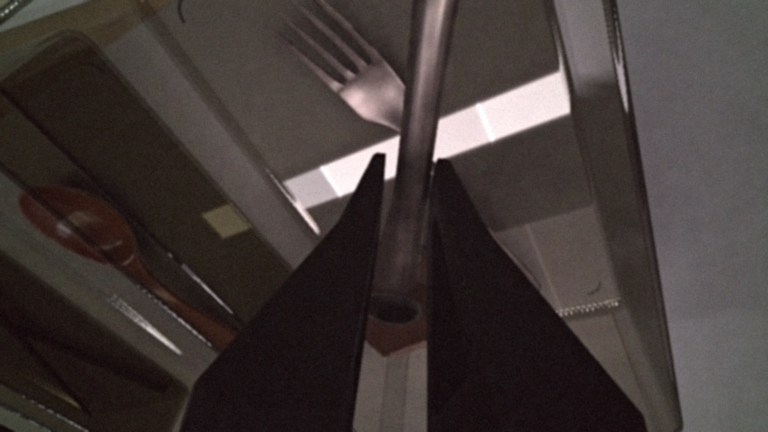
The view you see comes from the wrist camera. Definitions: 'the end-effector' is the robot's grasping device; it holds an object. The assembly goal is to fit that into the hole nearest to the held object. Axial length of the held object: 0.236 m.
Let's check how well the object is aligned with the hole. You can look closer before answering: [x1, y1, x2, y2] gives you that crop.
[280, 180, 470, 370]
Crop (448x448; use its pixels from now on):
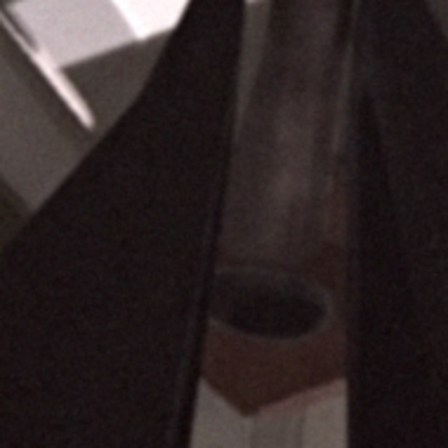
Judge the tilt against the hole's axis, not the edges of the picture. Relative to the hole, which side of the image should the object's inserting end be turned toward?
Right
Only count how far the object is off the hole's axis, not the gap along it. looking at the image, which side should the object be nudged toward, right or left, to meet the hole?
left
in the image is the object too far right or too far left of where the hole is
too far right
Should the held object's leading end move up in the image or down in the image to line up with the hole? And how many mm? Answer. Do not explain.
down, 6 mm
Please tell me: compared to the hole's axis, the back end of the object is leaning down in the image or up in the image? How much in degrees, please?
up, 22 degrees
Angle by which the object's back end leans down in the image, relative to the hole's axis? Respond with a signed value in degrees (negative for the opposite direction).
-22
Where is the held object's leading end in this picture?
[263, 261]
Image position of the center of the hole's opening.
[261, 304]
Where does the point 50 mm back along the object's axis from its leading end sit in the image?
[289, 56]
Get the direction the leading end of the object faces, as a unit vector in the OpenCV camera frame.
[-0.05, 0.65, 0.76]
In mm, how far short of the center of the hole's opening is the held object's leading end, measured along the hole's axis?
Can't tell exactly when looking along the axis: probably 0 to 13 mm. A side view would help.
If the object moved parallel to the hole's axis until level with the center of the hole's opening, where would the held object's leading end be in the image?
[267, 265]
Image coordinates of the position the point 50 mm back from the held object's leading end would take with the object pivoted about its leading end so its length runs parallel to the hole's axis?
[212, 197]
